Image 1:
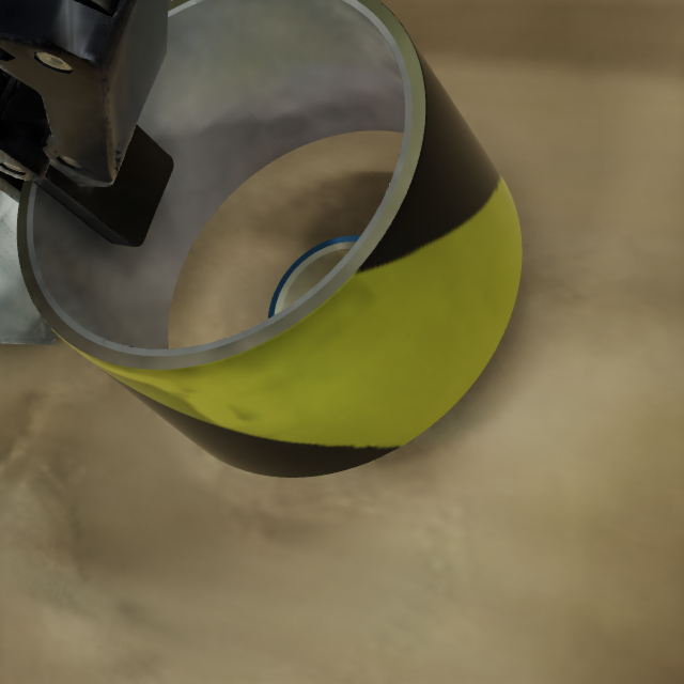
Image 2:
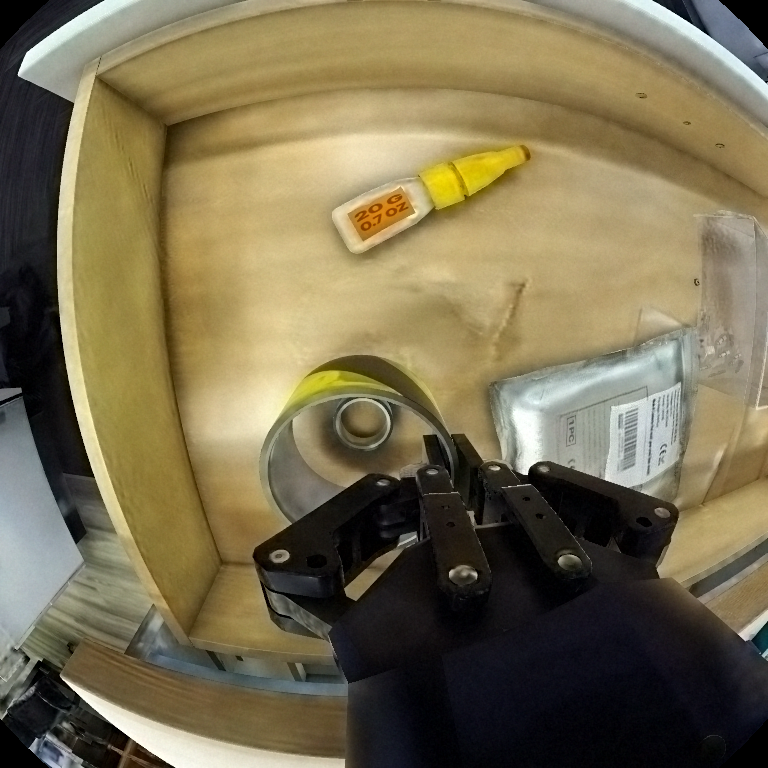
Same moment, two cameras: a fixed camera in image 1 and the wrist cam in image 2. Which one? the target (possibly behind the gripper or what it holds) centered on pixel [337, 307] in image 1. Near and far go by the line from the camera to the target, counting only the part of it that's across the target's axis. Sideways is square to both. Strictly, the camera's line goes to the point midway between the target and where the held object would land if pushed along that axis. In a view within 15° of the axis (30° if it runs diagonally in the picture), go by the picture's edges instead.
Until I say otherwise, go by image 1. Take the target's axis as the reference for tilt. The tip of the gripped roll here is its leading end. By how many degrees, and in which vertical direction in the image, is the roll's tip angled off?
3° down
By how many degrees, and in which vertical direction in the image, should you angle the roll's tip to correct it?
3° up
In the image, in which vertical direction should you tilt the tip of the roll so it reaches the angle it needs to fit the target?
Up
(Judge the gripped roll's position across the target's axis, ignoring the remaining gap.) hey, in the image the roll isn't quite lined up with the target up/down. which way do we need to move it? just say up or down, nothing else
down
